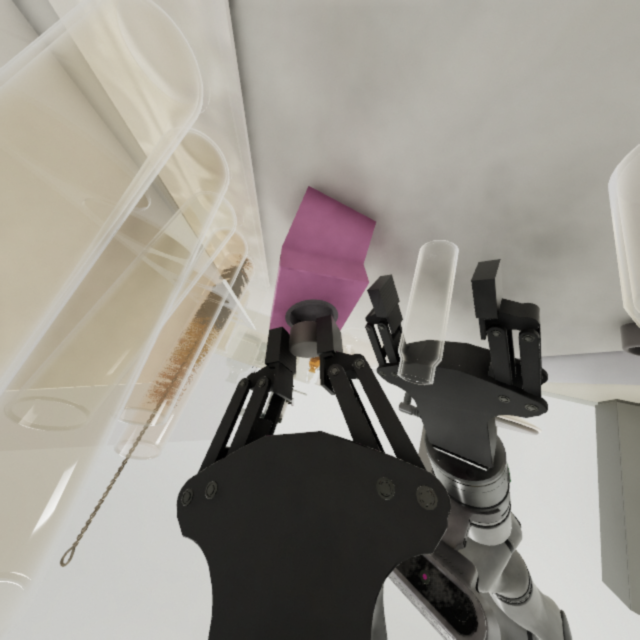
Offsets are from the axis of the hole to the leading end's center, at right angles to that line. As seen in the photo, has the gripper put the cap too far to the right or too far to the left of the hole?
It has put it too far to the left.
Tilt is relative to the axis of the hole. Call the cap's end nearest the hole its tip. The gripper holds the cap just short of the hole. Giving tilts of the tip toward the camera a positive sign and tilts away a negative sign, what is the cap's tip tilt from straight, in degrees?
+4.4°
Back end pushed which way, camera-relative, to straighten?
Toward the camera.
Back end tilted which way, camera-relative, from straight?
Away from the camera.
